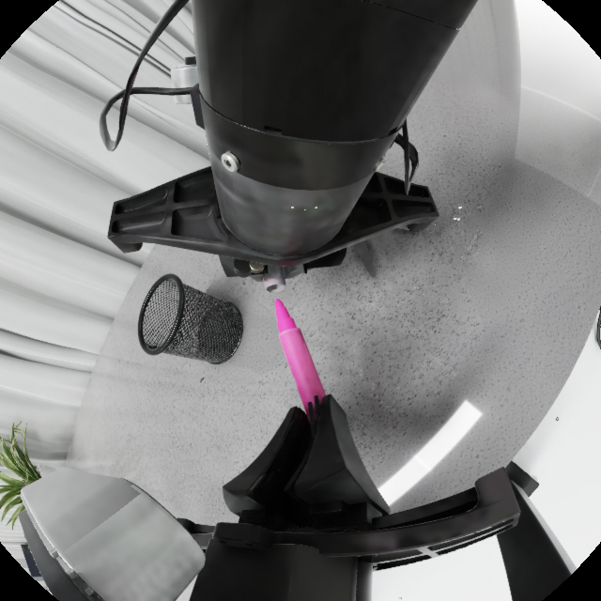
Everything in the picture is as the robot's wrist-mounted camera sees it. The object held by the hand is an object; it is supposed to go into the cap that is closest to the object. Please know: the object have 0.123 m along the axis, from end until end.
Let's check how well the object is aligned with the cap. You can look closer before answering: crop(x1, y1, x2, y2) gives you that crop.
crop(230, 270, 330, 370)
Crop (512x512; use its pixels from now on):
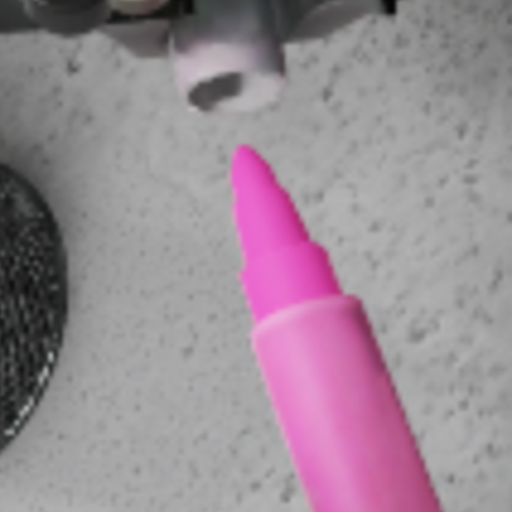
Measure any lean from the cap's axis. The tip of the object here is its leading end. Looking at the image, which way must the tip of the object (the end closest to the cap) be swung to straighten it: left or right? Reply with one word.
right
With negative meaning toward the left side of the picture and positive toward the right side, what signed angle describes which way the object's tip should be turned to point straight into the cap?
+11°
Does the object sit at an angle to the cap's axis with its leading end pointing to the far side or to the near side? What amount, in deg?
Far side, 1°
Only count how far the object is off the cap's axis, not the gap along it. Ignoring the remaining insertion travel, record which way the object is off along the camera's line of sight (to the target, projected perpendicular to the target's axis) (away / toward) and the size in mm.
Toward, 4 mm
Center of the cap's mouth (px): (232, 93)
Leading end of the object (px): (240, 146)
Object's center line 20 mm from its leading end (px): (289, 283)
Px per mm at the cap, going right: 7.3
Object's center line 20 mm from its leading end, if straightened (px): (261, 291)
